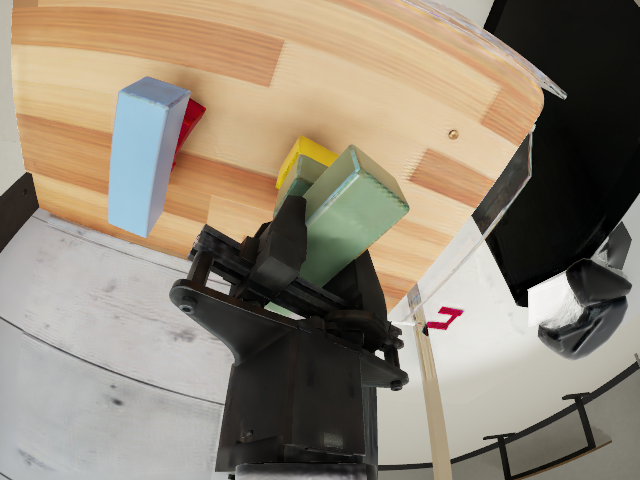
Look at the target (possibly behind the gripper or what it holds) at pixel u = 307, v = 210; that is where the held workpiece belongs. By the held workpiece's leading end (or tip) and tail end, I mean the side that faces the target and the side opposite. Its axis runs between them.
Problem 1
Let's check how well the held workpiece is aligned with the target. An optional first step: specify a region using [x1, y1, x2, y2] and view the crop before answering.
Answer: [220, 120, 420, 320]
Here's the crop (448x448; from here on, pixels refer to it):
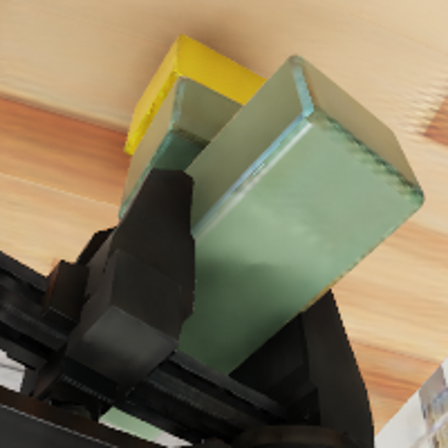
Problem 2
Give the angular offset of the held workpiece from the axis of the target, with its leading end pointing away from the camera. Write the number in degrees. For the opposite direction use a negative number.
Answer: 4
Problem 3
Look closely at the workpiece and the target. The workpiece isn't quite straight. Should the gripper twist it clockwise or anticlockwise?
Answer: anticlockwise
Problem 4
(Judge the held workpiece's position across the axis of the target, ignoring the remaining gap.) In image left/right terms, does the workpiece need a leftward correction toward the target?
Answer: Yes
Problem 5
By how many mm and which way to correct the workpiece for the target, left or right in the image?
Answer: 4.4 mm left
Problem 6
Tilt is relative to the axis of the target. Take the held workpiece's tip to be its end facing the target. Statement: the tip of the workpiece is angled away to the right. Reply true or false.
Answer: false
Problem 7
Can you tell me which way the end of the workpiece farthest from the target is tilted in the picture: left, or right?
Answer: Right
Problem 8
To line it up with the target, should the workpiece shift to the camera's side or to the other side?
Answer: the camera's side
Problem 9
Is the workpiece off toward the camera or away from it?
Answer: away
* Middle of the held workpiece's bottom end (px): [214, 228]
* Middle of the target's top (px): [196, 201]
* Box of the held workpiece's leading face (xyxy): [59, 47, 395, 363]
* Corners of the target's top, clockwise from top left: [163, 127], [283, 178], [226, 266], [115, 224]
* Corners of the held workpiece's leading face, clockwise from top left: [293, 47], [395, 132], [155, 363], [59, 312]
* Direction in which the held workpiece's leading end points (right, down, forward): [-0.04, -0.61, 0.79]
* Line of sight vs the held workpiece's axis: 35°
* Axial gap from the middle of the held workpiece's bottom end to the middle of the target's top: 5.8 mm
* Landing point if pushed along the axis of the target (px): [215, 212]
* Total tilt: 5°
